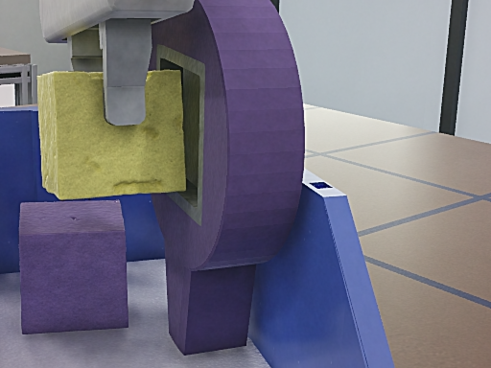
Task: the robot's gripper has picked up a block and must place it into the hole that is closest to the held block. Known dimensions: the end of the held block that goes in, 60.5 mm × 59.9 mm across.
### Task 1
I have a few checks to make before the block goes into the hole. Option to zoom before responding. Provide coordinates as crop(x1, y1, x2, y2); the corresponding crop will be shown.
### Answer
crop(0, 20, 270, 290)
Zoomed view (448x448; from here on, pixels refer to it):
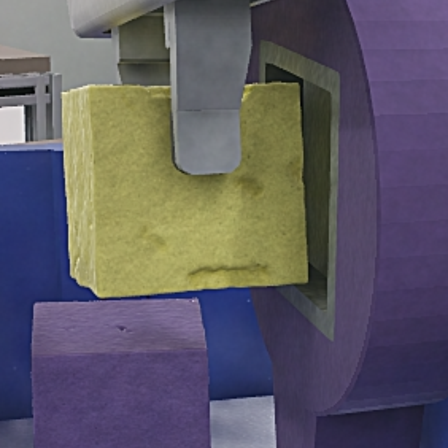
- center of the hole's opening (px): [294, 182]
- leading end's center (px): [278, 180]
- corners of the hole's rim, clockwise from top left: [265, 60], [331, 91], [327, 316], [264, 258]
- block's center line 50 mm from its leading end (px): [118, 187]
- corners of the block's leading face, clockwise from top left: [249, 86], [303, 81], [310, 284], [256, 265]
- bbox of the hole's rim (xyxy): [264, 60, 331, 316]
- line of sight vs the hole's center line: 73°
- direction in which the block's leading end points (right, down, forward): [0.93, -0.07, 0.36]
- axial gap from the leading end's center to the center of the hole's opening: 1.4 mm
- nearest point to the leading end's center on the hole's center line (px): [290, 182]
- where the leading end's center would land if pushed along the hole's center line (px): [282, 179]
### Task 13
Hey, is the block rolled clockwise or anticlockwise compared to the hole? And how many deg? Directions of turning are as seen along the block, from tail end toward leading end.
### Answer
anticlockwise, 10°
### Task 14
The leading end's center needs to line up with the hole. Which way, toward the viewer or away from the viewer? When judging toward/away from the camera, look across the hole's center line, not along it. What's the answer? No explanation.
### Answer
toward
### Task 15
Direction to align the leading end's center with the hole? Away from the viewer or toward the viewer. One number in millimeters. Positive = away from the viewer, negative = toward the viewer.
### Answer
-13.1
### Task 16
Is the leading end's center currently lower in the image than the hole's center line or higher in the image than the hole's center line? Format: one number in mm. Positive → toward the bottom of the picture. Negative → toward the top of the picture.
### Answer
-1.1
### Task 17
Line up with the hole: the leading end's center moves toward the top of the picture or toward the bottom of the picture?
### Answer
down
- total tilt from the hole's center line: 0°
